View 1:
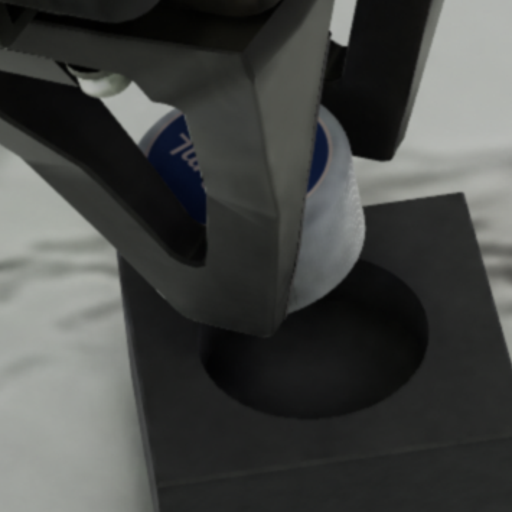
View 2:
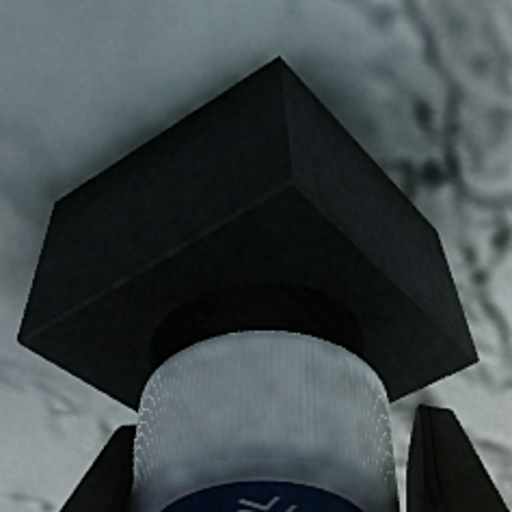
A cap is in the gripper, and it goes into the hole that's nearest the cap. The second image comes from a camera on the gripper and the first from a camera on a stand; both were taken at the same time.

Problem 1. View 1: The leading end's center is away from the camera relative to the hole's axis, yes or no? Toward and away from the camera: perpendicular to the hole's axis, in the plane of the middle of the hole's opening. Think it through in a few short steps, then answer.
View 1: leading end at [253, 239], hole at [312, 334]
View 2: leading end at [265, 412], hole at [258, 354]
Let g be the gap along the axis, d the offset away from view 1's camera, and s the offset to the right in view 1
s ≈ -7.2 mm
In view 1 it looks 13.3 mm out along the axis: 0.7 g + 0.71 d + 0.01 s = 13.3
In view 2 it looks 6.8 mm out along the axis: 0.83 g - 0.28 d + 0.49 s = 6.8
Solving: g = 14.1 mm, d = 4.9 mm
Answer: Yes

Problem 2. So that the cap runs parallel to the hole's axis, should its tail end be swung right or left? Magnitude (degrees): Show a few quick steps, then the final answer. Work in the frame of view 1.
Leading end at [253, 239]
10 mm back along its center line: [242, 187]
If it were straight, that would be at [248, 185]
The difference has a component of 6.6 px left
At about 7.51 px/mm, that's 6.6 / 7.51 = 0.9 mm
Its tail end leans asin(0.9 / 10) = 5° that way, so its leading end points right
Answer: 5° right

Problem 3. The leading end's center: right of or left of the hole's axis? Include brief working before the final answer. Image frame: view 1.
Leading end at [253, 239], hole at [312, 334]
Gap along the axis ≈ 14.1 mm
Pushed straight in, it lands at [258, 313]
Its miss has a component of 52.2 px left
Scale that way ≈ 7.27 px/mm
Offset = 52.2 / 7.27 = 7.2 mm
Answer: Left
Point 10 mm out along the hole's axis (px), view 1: [309, 282]
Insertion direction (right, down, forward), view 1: [0.12, 0.69, 0.72]
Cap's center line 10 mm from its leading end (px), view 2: [263, 494]
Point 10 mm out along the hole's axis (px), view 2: [260, 419]
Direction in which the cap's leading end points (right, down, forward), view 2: [-0.02, -0.52, 0.86]
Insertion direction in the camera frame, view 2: [-0.09, -0.57, 0.82]
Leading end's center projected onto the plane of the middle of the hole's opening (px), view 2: [260, 316]
